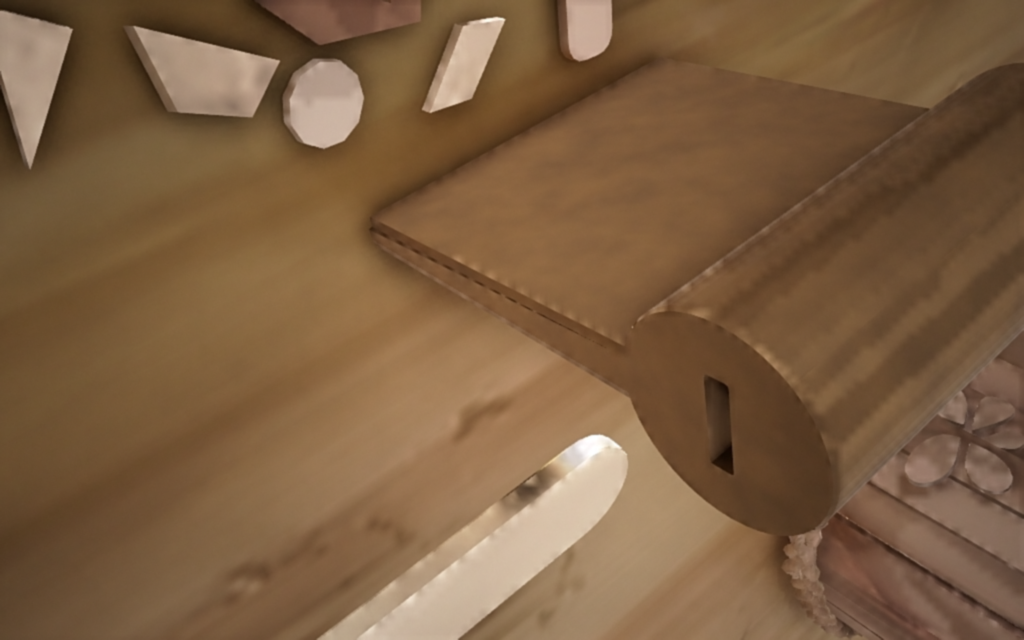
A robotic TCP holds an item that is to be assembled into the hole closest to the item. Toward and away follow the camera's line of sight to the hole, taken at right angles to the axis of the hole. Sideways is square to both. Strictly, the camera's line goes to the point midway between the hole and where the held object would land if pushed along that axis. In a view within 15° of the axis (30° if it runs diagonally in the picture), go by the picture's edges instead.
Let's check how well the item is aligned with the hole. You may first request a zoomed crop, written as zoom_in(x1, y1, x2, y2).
zoom_in(220, 50, 810, 640)
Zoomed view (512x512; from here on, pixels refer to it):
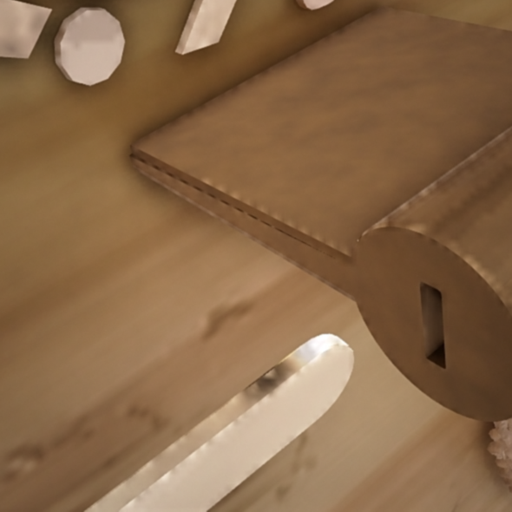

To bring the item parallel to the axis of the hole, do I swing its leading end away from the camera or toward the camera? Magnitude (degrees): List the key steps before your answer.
Leading end at [347, 353]
20 mm back along its center line: [175, 490]
If it were straight, that would be at [176, 490]
The difference has a component of 0.8 px away from the camera
At about 2.73 px/mm, that's 0.8 / 2.73 = 0.3 mm
Its tail end leans asin(0.3 / 20) = 1° that way, so its leading end points toward the camera
Answer: Away, 1°

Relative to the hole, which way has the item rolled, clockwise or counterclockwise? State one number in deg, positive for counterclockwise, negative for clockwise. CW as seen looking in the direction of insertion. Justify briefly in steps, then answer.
Across its leading end, its midline runs from [340, 347] to [355, 359]
Matched to the hole, that would run from [340, 349] to [355, 358]
So it's rolled about 10° clockwise
Answer: -10

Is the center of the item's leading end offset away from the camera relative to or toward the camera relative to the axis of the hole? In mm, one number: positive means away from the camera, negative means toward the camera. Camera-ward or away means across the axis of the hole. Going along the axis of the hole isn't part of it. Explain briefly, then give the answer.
Leading end at [347, 353], hole at [433, 326]
Gap along the axis ≈ 10.7 mm
Pushed straight in, it lands at [424, 292]
Its miss has a component of 14.9 px toward the camera
Scale that way ≈ 5.52 px/mm
Offset = 14.9 / 5.52 = 2.7 mm
Answer: -2.7
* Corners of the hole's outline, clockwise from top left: [419, 280], [441, 291], [446, 369], [425, 358]
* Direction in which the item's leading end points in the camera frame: [0.75, -0.50, 0.43]
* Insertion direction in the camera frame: [0.75, -0.49, 0.44]
